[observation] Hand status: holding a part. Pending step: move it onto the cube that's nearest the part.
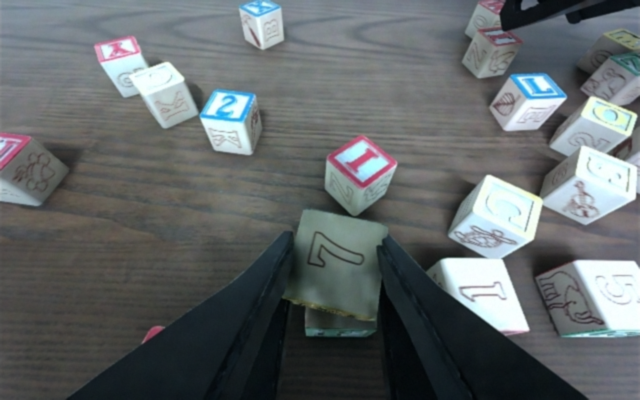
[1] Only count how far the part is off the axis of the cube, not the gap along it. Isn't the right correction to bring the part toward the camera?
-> Yes

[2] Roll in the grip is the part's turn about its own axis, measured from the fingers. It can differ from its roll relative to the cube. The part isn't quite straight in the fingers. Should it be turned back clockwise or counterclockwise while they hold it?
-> It should be turned back counterclockwise, 10.8 degrees.

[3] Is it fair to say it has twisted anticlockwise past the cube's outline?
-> No

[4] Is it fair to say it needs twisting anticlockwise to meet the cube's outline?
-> Yes

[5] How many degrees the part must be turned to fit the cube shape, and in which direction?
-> 12.3° counterclockwise

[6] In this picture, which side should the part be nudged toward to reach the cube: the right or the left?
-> It should be nudged toward the right.

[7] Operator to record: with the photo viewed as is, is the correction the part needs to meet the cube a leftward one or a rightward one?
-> Rightward

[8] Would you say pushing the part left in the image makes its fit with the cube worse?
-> Yes

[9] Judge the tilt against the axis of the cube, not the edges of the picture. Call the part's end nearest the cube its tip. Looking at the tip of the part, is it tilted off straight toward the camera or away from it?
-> Away

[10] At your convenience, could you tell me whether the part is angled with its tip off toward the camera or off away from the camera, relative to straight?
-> Away

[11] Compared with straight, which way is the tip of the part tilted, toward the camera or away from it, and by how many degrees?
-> Away from the camera, 8.3°
